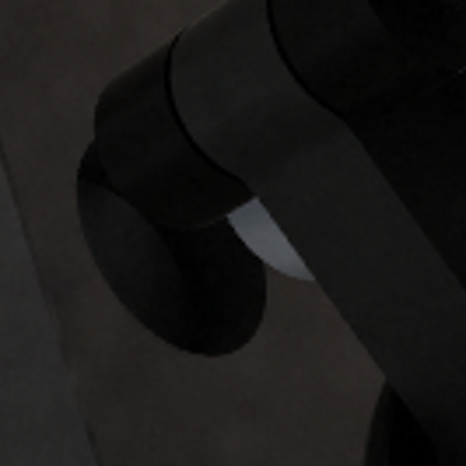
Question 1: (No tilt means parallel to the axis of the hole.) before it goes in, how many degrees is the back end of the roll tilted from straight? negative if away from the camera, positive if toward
+24°

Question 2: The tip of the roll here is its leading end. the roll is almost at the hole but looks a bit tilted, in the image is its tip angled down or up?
its tip is angled up.

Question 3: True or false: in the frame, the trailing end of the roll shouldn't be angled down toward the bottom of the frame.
True

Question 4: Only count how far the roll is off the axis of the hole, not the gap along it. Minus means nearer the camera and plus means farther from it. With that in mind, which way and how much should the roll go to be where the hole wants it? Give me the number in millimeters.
-13.5 mm

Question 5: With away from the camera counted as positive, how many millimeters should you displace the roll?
-13.5 mm
